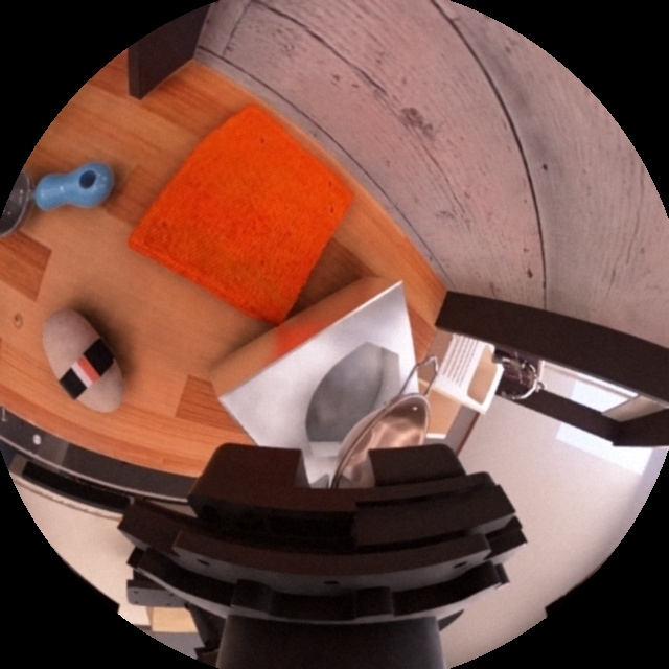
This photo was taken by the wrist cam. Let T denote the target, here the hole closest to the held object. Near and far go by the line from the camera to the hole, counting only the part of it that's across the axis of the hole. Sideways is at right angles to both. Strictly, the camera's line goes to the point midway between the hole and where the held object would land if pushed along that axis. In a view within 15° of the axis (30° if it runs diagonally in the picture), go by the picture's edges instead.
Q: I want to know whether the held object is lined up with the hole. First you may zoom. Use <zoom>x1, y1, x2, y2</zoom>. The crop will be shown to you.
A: <zoom>200, 300, 510, 610</zoom>
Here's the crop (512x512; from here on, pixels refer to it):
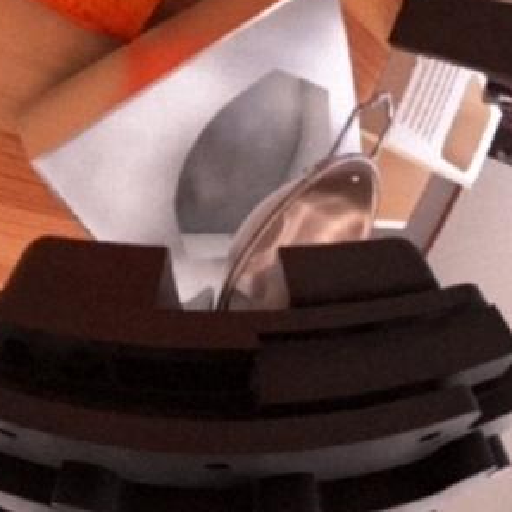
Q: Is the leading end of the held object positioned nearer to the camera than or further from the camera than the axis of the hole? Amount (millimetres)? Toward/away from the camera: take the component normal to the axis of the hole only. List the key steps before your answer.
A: Leading end at (263, 233), hole at (263, 173)
Gap along the axis ≈ 3.8 mm
Pushed straight in, it lands at (258, 229)
Its miss has a component of 30.8 px further from the camera
Scale that way ≈ 1.29 px/mm
Offset = 30.8 / 1.29 = 23.9 mm
So: Further, 23.9 mm
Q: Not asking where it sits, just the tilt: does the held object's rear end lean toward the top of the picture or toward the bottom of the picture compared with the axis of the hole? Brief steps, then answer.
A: Leading end at (263, 233)
10 mm back along its center line: (279, 244)
If it were straight, that would be at (277, 245)
The difference has a component of 1.5 px toward the top of the picture
At about 2.22 px/mm, that's 1.5 / 2.22 = 0.7 mm
Its rear end leans asin(0.7 / 10) = 4° that way, so its leading end points toward the bottom of the picture
So: Up
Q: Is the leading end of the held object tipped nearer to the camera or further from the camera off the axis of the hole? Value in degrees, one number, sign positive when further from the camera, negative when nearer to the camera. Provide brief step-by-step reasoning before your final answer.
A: If it were straight, the held object would be seen about 57° from end-on
It's seen about 59° from end-on
Its rear end leans 59 - 57 = 2° further from the camera, so its leading end points nearer to the camera
So: -2
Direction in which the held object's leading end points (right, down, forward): [-0.63, -0.21, 0.75]
